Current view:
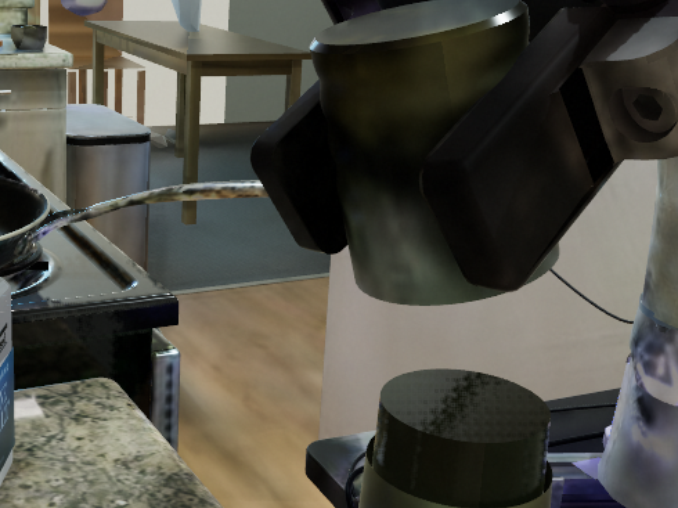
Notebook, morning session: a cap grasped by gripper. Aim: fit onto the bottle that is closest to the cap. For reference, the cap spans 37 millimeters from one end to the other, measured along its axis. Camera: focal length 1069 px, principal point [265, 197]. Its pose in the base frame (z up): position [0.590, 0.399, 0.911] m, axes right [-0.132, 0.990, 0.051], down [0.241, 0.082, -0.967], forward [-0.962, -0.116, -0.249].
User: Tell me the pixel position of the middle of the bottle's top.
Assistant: [464, 403]
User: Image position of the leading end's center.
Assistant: [455, 261]
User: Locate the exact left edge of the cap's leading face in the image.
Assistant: [355, 272]
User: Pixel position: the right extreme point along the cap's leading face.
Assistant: [559, 250]
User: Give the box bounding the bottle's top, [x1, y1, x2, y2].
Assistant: [380, 368, 550, 442]
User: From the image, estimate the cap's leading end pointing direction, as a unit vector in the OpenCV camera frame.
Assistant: [0.20, 0.93, 0.29]
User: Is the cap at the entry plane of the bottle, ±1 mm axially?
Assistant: No
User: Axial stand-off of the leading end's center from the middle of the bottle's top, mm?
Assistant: 25.9 mm
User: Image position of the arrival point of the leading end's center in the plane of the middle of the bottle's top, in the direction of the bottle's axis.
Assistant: [439, 418]
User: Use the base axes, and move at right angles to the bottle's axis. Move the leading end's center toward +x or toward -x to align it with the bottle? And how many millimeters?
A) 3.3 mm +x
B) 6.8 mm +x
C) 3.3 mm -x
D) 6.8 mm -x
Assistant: D
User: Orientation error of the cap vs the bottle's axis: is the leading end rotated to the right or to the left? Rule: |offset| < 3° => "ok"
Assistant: Right
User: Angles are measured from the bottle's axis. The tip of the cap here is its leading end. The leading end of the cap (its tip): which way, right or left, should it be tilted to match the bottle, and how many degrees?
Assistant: Left, 14°
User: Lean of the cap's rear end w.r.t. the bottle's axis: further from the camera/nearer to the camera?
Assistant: Nearer
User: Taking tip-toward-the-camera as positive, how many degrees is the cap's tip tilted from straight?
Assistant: -6 degrees
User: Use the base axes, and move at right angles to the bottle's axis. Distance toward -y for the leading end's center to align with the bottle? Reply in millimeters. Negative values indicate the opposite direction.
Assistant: -4.2
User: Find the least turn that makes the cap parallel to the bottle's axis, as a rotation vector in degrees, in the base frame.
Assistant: [-14, -5, 0]
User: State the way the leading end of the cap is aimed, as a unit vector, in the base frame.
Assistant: [-0.08, 0.24, -0.97]
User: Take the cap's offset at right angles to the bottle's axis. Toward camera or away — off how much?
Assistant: 7.1 mm toward the camera.
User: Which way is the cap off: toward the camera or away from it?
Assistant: Toward the camera, 7.1 mm.
